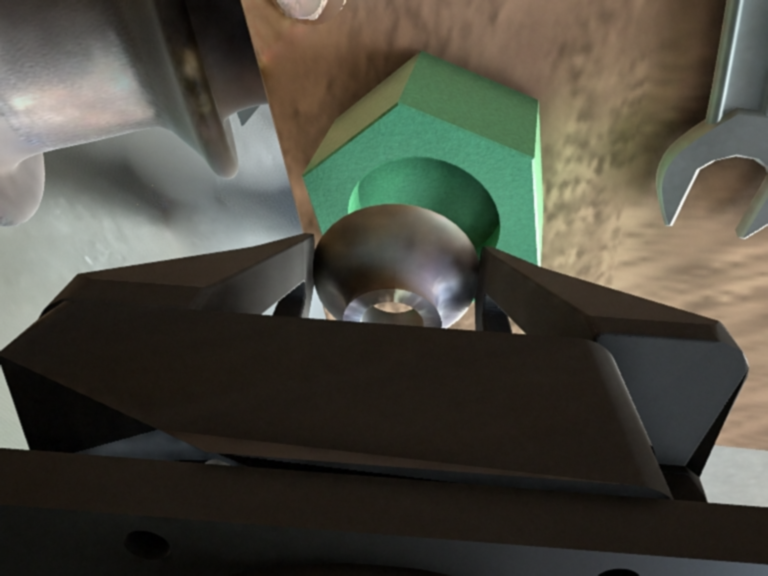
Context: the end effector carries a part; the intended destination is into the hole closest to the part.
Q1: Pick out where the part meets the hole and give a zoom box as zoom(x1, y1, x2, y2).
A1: zoom(280, 60, 610, 390)
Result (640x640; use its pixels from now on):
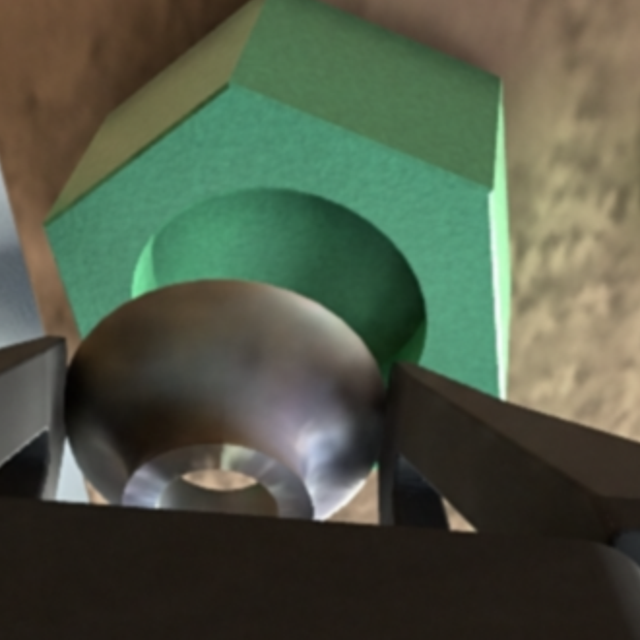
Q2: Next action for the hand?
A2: Swing the part's rear end 9° left, pivoting on its leading end. Move the part 3.6 mm right and 2.5 mm away from the camera. Then push it straight in.
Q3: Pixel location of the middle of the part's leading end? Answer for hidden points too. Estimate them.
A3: (224, 401)
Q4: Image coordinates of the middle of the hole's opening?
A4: (275, 320)
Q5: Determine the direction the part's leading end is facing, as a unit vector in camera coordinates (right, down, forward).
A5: [0.06, -0.69, 0.72]
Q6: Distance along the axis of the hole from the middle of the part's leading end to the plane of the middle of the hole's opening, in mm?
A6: 23.7 mm
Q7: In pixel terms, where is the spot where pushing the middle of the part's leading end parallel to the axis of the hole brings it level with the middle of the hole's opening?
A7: (256, 300)
